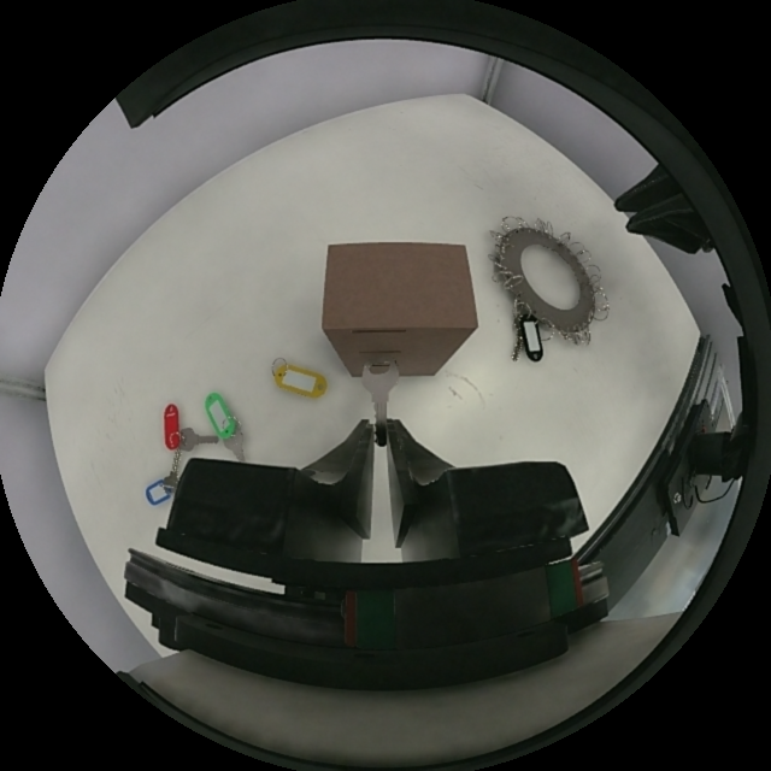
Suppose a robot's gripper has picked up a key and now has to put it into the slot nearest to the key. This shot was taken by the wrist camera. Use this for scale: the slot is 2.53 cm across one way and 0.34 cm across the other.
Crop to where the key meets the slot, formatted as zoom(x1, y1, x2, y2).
zoom(260, 320, 430, 490)
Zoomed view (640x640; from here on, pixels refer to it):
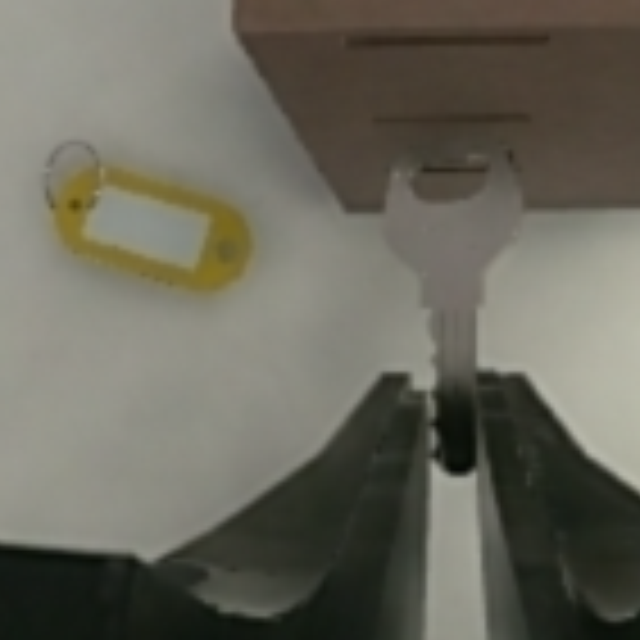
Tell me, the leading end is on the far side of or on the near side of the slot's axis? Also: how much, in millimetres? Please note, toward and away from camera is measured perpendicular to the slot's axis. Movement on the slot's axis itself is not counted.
Hard to tell from this view: somewhere between 10.0 mm to the near side and 1.0 mm to the far side. I'd look again from closer, or from another side.
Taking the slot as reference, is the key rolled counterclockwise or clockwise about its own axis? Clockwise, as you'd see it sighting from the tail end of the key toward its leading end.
counterclockwise
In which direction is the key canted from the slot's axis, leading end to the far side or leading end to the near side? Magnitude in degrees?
near side, 1 deg
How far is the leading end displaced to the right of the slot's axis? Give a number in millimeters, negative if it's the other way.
0.0
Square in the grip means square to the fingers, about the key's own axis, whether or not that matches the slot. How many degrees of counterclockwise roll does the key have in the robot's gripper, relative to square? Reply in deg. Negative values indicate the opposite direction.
27
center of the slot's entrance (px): (449, 118)
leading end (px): (450, 142)
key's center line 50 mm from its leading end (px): (454, 469)
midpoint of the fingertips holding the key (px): (450, 355)
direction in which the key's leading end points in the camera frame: [-0.01, -0.99, 0.15]
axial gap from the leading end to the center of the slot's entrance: 3.9 mm
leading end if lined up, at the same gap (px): (450, 142)
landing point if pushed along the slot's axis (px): (450, 118)
